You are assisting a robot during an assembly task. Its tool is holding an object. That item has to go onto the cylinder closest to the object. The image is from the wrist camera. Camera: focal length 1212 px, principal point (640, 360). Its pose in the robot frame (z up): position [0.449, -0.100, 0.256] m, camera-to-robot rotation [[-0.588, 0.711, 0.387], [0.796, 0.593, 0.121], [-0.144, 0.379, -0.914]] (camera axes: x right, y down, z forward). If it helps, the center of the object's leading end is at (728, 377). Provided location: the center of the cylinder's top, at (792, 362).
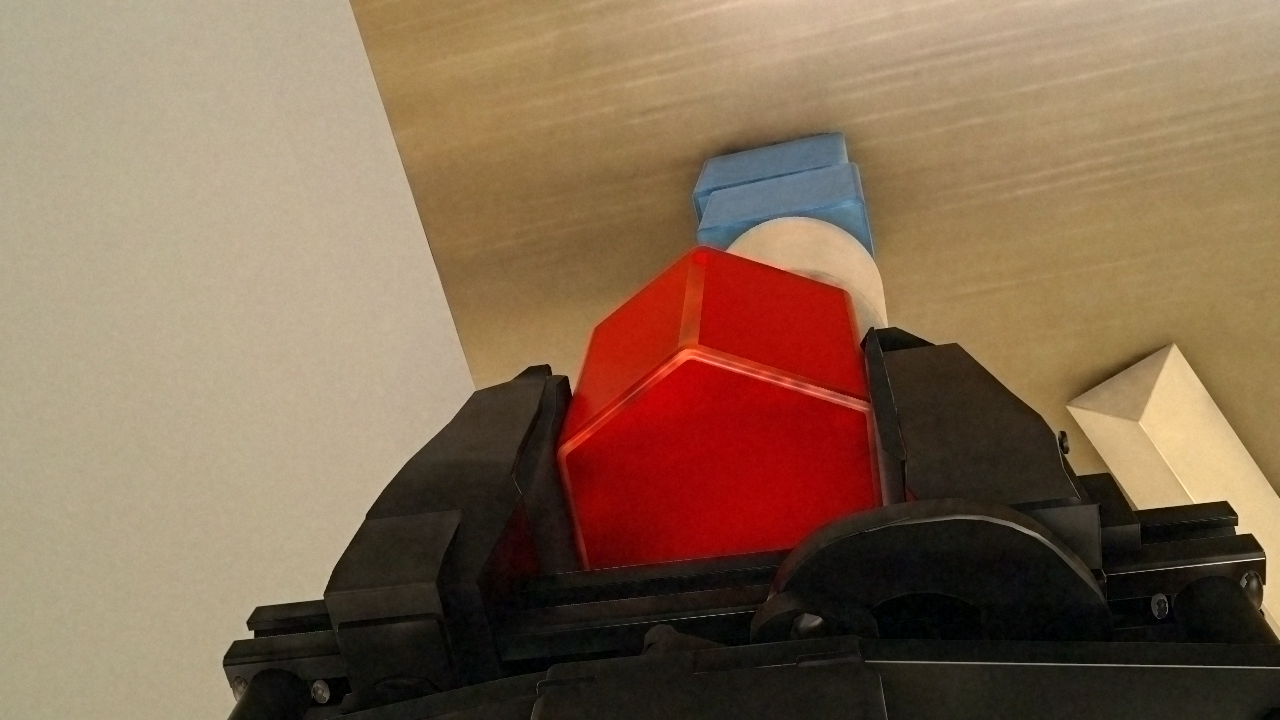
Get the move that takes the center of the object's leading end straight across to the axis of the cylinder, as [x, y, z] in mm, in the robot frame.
[-6.7, 6.5, 0.0]
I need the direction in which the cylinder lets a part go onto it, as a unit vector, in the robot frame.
[0.00, 0.00, -1.00]
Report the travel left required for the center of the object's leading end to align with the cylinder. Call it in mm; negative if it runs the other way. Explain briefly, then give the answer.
Leading end at (728, 377), cylinder at (792, 362)
Gap along the axis ≈ 3.3 mm
Pushed straight on, it lands at (730, 368)
Its miss has a component of 60.3 px left
Scale that way ≈ 6.69 px/mm
Offset = 60.3 / 6.69 = 9.0 mm
So: -9.0
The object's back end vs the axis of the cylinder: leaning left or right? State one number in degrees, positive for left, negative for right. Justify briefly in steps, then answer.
Leading end at (728, 377)
30 mm back along its center line: (724, 471)
If it were straight, that would be at (710, 470)
The difference has a component of 13.4 px right
At about 7.97 px/mm, that's 13.4 / 7.97 = 1.7 mm
Its back end leans asin(1.7 / 30) = 3° that way, so its leading end points left
So: -3
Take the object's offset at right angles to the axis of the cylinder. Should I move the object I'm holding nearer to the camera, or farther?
I should move it nearer.
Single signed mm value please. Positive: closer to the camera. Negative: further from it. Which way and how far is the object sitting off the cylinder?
-2.3
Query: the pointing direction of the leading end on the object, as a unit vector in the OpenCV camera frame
[0.09, -0.38, 0.92]
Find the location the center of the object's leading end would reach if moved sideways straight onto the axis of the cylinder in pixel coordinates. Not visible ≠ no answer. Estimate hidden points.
(791, 371)
